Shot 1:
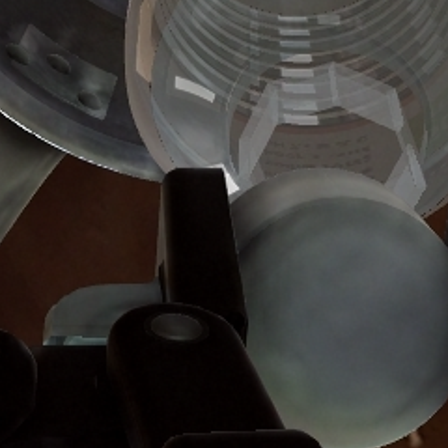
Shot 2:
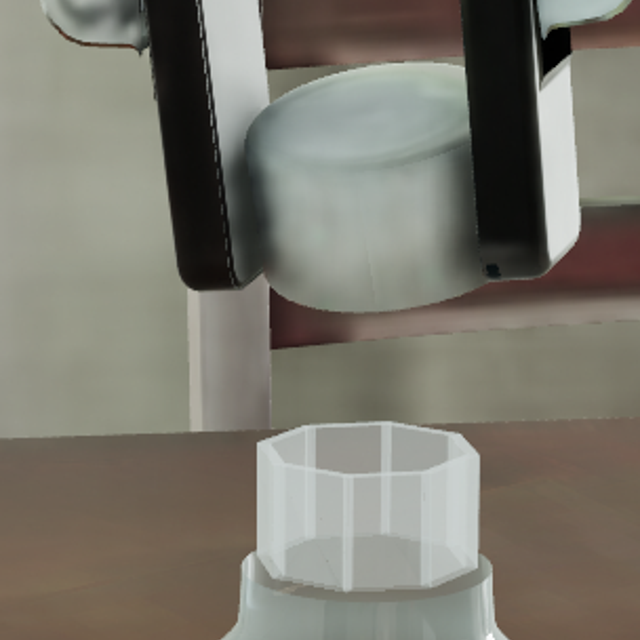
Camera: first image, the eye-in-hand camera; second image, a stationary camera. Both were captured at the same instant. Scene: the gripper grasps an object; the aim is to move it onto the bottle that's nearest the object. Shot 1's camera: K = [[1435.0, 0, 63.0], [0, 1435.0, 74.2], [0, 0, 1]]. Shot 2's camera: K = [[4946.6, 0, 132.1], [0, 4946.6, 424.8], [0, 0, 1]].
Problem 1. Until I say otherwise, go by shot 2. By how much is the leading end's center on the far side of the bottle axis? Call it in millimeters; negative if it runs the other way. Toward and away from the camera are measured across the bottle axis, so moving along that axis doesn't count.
+4.0
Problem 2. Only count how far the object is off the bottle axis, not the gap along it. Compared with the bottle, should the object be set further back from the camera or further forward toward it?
Further forward
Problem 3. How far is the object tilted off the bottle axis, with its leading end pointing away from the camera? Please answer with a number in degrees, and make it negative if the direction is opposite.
+12
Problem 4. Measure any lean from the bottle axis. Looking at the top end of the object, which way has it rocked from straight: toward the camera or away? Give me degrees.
Toward the camera, 12°
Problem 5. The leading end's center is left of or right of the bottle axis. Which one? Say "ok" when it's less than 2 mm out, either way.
right
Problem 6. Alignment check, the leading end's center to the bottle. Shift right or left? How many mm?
left, 3.2 mm
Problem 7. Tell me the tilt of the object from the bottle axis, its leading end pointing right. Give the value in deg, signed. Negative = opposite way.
+9
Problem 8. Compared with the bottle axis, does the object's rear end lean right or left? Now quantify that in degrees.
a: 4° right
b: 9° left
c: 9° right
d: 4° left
b
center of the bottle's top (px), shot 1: (331, 181)
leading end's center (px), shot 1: (316, 288)
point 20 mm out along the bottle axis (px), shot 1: (339, 251)
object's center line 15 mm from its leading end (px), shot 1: (339, 325)
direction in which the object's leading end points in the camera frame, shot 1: [0.01, -0.12, 0.99]
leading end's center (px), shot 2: (398, 252)
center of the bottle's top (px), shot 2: (367, 448)
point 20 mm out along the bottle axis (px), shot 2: (369, 271)
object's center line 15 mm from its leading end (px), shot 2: (378, 127)
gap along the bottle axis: 21.2 mm
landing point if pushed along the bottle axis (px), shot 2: (397, 439)
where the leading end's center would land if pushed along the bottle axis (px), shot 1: (311, 211)
